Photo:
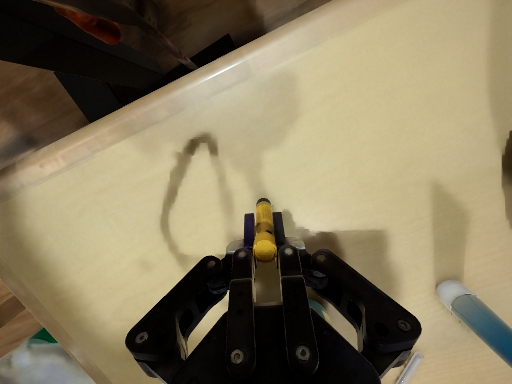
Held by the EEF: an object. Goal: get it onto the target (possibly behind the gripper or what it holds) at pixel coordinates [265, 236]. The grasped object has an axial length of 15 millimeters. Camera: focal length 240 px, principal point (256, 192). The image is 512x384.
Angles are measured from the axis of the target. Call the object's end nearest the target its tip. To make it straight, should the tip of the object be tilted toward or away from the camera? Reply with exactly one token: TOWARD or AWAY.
TOWARD
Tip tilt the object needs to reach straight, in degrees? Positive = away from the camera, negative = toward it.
-9°
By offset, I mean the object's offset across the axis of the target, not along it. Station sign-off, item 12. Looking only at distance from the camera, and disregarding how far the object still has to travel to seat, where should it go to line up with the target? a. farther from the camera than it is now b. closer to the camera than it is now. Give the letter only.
a
